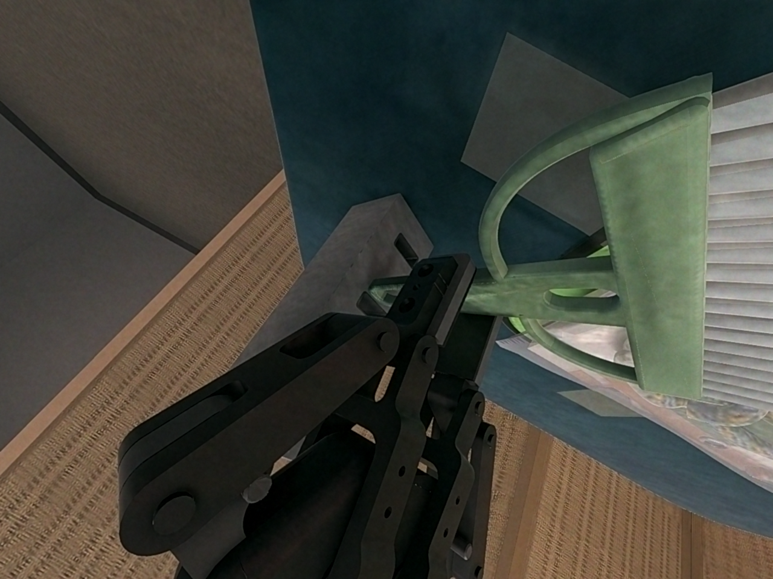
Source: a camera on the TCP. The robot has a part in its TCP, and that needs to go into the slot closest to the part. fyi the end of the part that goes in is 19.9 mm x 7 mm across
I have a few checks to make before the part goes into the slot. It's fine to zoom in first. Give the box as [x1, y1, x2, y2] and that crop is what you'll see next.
[310, 230, 430, 350]
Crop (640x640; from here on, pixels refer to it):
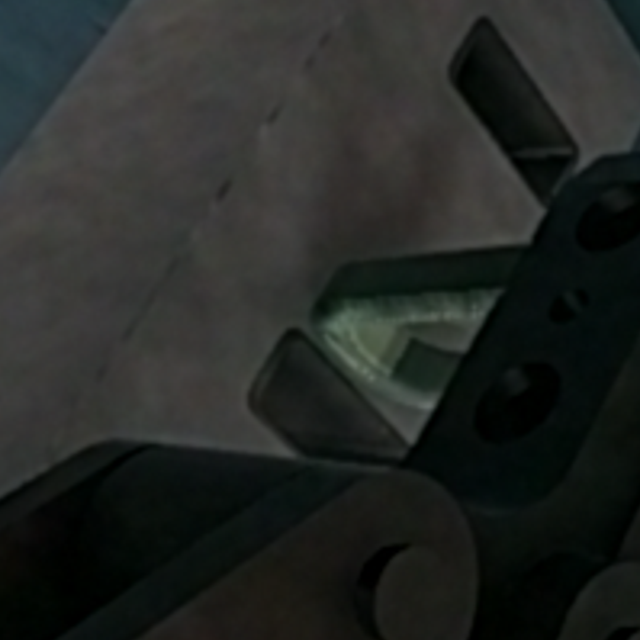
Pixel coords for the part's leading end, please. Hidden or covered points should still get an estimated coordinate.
(340, 332)
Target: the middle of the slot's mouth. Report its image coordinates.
(335, 430)
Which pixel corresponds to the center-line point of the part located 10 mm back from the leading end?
(404, 333)
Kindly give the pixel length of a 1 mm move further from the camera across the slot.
6.7
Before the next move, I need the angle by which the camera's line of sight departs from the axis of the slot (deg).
43°
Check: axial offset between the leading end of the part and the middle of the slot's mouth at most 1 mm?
yes
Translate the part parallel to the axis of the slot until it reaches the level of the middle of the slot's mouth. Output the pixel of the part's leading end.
(338, 332)
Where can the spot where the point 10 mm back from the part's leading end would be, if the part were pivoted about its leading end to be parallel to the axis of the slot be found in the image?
(405, 335)
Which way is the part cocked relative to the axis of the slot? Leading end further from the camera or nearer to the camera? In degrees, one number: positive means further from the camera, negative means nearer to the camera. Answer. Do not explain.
1
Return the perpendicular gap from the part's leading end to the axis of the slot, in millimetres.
10.7 mm
